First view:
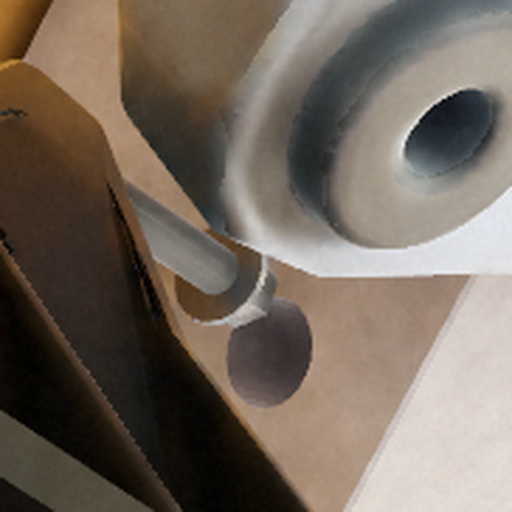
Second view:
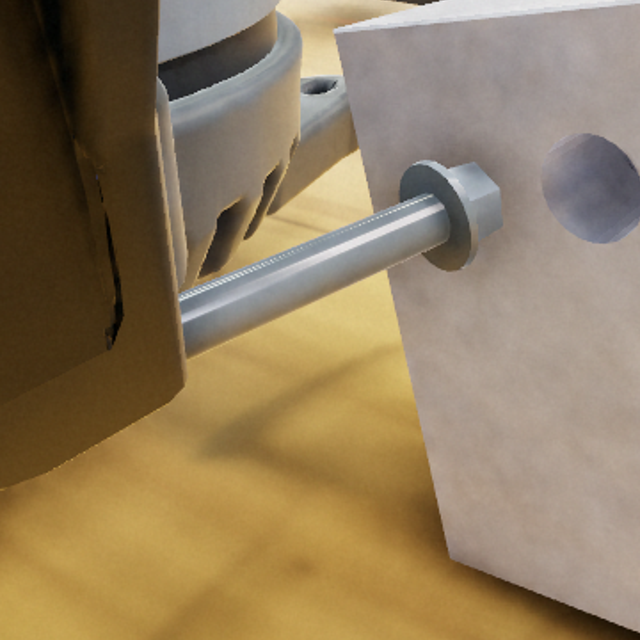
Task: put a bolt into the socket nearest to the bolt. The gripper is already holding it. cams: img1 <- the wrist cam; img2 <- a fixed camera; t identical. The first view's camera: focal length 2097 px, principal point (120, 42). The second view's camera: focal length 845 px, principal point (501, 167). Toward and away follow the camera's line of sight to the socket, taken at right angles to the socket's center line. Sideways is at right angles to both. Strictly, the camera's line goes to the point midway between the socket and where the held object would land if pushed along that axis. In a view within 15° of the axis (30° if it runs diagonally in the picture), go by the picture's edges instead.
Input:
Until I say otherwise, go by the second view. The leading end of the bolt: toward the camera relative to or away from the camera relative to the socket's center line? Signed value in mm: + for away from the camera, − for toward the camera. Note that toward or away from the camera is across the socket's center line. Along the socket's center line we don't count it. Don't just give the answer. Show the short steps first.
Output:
The second view: leading end at (482, 197), socket at (590, 189)
The first view: leading end at (250, 293), socket at (268, 351)
Let g be the gap along the axis, d the offset away from the second view's camera, and s the offset downward in the second view
s ≈ -5.0 mm
In the second view it looks 8.9 mm out along the axis: 0.59 g + 0.81 d + 0.04 s = 8.9
In the first view it looks -5.1 mm across the axis (down is positive): -0.99 d + 0.16 s = -5.1
Solving: g = 9.5 mm, d = 4.3 mm
=> 4.3
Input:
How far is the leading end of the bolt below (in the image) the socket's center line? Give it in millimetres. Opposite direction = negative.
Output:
-5.0
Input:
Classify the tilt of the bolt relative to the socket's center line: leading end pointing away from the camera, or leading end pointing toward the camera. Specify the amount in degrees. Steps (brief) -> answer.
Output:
Leading end at (482, 197)
20 mm back along its center line: (298, 276)
If it were straight, that would be at (331, 285)
The difference has a component of 28.3 px away from the camera
At about 7.52 px/mm, that's 28.3 / 7.52 = 3.8 mm
Its back end leans asin(3.8 / 20) = 11° that way, so its leading end points toward the camera
=> Toward, 11°
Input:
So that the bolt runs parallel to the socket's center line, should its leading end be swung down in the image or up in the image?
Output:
Up
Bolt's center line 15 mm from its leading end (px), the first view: (166, 236)
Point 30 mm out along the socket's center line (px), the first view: (64, 300)
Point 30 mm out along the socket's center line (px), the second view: (390, 326)
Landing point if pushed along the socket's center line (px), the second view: (535, 166)
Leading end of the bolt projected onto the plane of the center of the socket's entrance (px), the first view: (309, 310)
